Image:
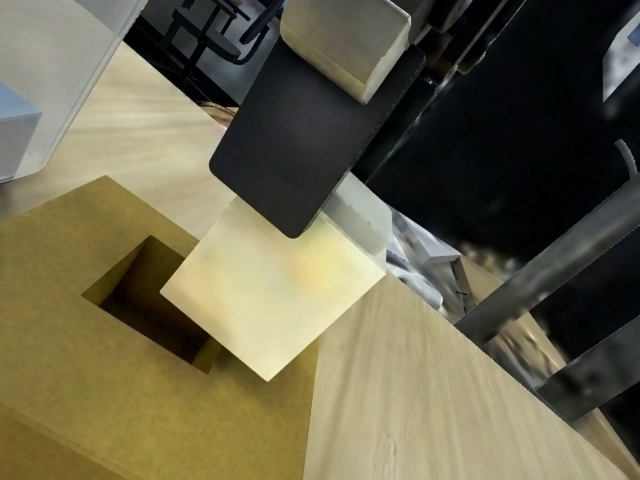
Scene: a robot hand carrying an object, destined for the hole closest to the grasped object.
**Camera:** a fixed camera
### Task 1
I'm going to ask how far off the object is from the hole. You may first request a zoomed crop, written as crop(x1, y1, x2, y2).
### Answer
crop(0, 90, 390, 480)
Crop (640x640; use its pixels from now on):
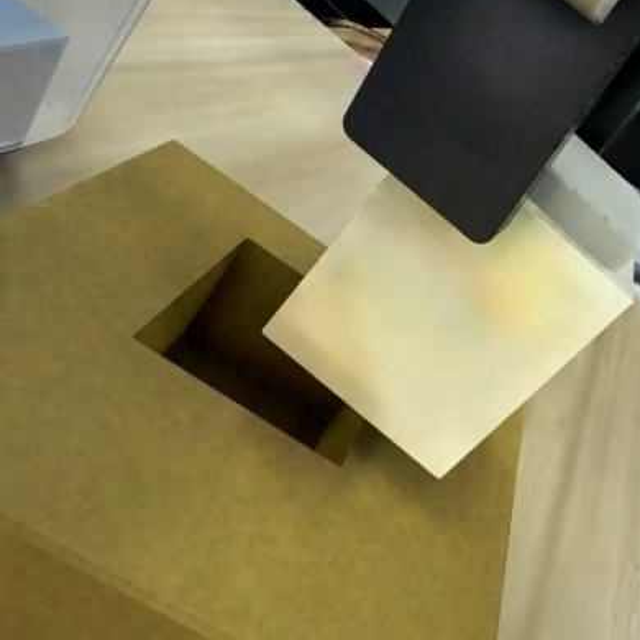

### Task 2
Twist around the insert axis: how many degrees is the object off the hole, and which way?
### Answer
7°, clockwise

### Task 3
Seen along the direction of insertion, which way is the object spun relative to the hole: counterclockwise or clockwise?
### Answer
It's spun clockwise.

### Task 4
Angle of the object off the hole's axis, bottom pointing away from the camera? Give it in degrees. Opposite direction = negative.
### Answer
-1

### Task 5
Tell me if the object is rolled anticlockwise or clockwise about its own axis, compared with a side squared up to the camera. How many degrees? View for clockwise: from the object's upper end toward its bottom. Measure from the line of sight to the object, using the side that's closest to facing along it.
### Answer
4° anticlockwise

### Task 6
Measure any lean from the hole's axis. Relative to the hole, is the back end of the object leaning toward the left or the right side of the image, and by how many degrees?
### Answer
Toward the right side, 2 degrees

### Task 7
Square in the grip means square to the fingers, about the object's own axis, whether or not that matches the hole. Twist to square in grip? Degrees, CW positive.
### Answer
+8°

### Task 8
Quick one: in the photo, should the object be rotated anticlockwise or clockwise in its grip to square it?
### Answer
It should be rotated clockwise in its grip.

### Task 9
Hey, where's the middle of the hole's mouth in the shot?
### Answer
(288, 339)

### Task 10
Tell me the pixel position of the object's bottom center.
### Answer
(391, 352)

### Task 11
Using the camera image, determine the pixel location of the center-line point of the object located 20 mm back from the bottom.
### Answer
(469, 269)

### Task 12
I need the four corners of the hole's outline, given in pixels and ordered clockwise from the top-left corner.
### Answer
(131, 337), (247, 237), (399, 341), (341, 467)

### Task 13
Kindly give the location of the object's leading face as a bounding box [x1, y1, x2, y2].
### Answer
[259, 253, 488, 481]

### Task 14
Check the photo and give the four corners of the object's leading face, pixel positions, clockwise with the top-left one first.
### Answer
(259, 332), (355, 253), (488, 367), (438, 481)

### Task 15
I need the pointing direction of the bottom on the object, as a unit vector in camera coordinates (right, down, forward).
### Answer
[-0.65, 0.68, 0.35]

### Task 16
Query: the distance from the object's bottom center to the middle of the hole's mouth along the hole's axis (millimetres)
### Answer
9

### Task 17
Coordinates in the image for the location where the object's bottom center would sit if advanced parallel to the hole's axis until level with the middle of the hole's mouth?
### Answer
(362, 386)
